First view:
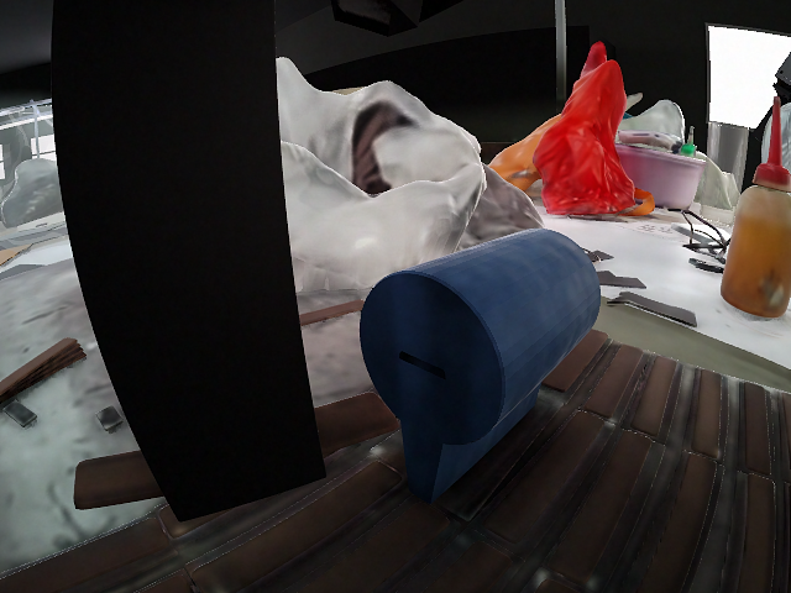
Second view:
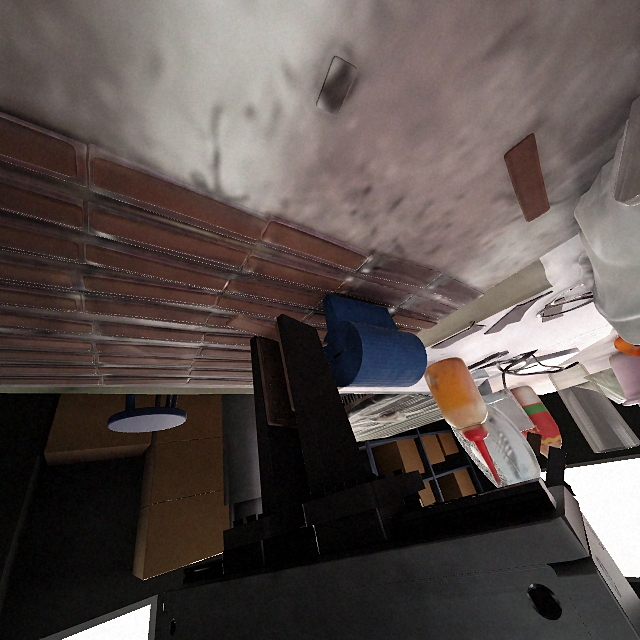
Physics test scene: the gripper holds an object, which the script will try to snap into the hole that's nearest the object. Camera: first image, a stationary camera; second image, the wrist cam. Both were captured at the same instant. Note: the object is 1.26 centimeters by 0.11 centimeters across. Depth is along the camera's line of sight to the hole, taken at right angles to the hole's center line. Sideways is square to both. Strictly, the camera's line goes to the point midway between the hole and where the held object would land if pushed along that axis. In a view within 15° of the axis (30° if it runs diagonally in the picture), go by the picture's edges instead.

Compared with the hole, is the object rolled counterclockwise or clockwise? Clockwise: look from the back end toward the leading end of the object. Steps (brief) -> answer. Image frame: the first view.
Across its leading end, its midline runs from (375, 390) to (402, 424)
Matched to the hole, that would run from (375, 392) to (402, 422)
So it's rolled about 5° clockwise
So: Clockwise
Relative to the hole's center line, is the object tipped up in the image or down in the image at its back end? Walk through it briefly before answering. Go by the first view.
Leading end at (388, 406)
50 mm back along its center line: (142, 471)
If it were straight, that would be at (159, 531)
The difference has a component of 64.3 px up in the image
At about 5.99 px/mm, that's 64.3 / 5.99 = 10.7 mm
Its back end leans asin(10.7 / 50) = 12° that way, so its leading end points down in the image
So: Up
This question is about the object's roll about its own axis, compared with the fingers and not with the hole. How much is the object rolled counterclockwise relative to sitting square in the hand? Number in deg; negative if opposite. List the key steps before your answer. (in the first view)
Across its leading end, its midline runs from (375, 390) to (402, 424)
Square in the fingers, that would run from (375, 394) to (402, 420)
So it's rolled about 9° clockwise
So: -9
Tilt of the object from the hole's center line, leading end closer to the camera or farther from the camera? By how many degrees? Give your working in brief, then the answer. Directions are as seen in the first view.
If it were straight, the object would be seen about 56° from end-on
It's seen about 68° from end-on
Its back end leans 68 - 56 = 12° farther from the camera, so its leading end points closer to the camera
So: Closer, 12 degrees
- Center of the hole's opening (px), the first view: (421, 364)
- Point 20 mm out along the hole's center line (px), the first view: (352, 403)
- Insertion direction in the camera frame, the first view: [0.70, -0.27, 0.66]
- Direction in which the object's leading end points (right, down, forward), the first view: [0.87, -0.17, 0.46]
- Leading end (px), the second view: (321, 347)
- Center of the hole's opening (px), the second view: (339, 353)
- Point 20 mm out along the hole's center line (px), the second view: (313, 351)
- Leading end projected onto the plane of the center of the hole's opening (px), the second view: (336, 349)
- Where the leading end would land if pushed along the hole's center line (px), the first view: (427, 382)
